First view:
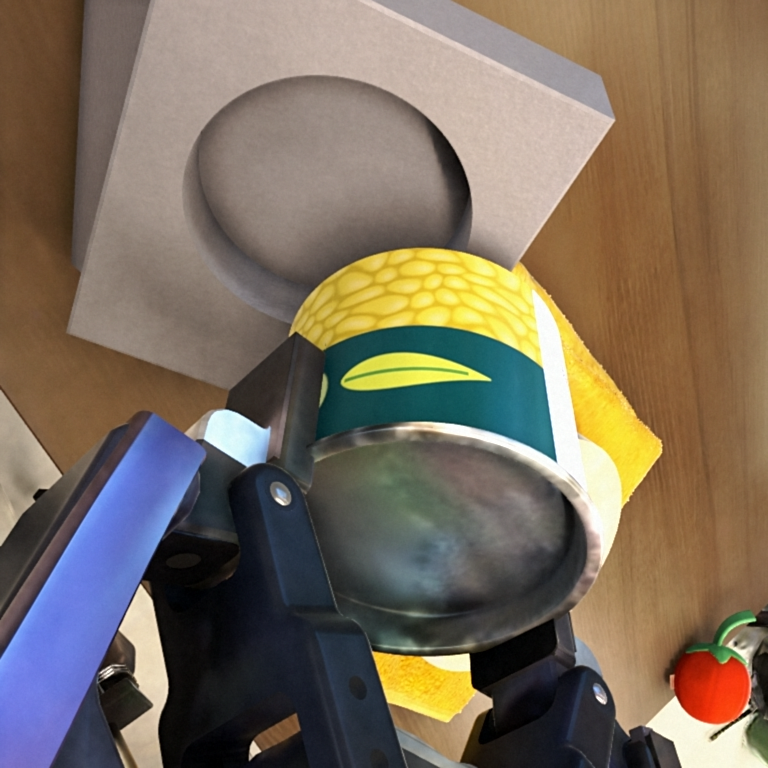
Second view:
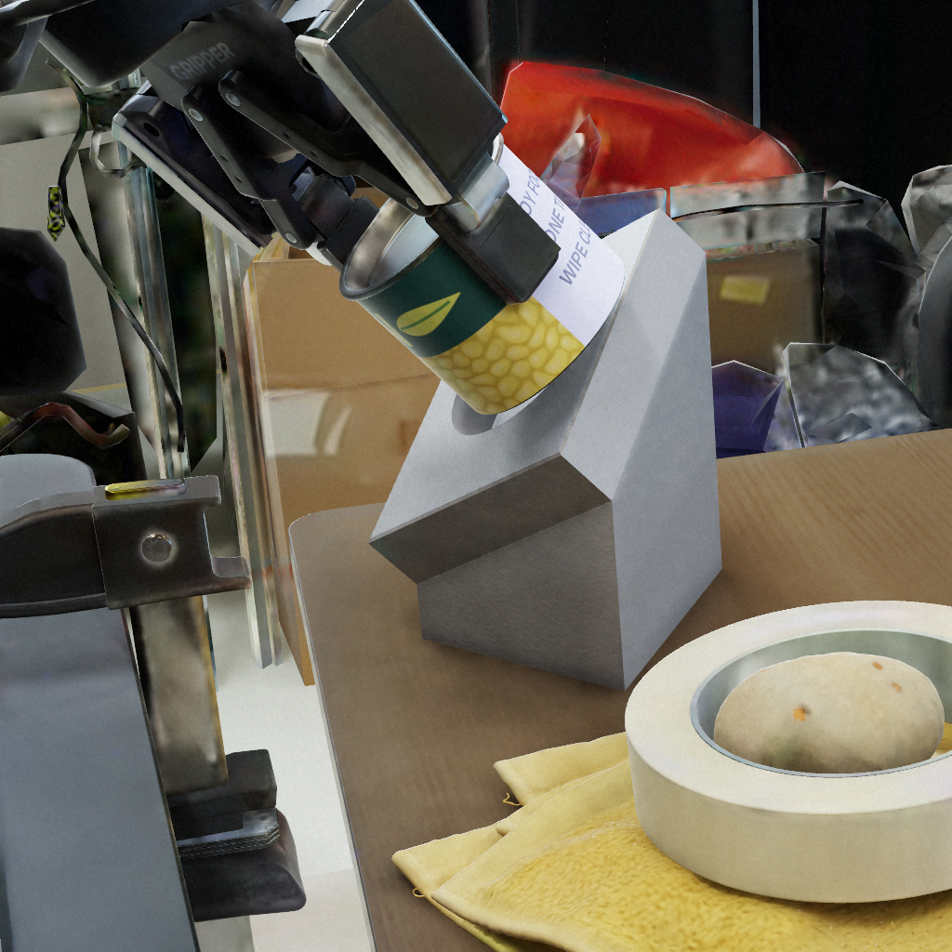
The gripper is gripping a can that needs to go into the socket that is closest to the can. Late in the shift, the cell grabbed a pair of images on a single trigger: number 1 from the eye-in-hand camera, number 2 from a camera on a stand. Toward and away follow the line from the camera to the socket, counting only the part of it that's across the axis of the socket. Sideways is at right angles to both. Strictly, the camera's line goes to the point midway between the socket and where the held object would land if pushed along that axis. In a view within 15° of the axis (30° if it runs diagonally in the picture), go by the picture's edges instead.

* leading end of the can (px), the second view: (547, 335)
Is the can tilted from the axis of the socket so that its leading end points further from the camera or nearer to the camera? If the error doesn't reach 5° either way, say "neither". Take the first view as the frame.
neither
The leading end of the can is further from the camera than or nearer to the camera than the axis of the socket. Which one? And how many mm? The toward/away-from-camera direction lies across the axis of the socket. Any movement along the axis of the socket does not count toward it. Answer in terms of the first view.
28.1 mm further
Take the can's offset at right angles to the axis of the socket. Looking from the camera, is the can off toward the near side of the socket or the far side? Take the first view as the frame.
Far side
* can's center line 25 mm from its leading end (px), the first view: (421, 439)
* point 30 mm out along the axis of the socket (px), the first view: (311, 298)
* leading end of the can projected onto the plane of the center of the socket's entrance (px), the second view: (577, 362)
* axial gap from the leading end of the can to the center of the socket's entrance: 13.0 mm
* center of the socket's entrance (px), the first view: (327, 217)
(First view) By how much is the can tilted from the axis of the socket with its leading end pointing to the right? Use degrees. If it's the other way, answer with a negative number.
0
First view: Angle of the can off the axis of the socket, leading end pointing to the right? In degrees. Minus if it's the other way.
0
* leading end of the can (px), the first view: (423, 363)
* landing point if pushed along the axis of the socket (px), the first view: (424, 328)
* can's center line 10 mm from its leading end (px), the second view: (525, 313)
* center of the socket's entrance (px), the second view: (523, 355)
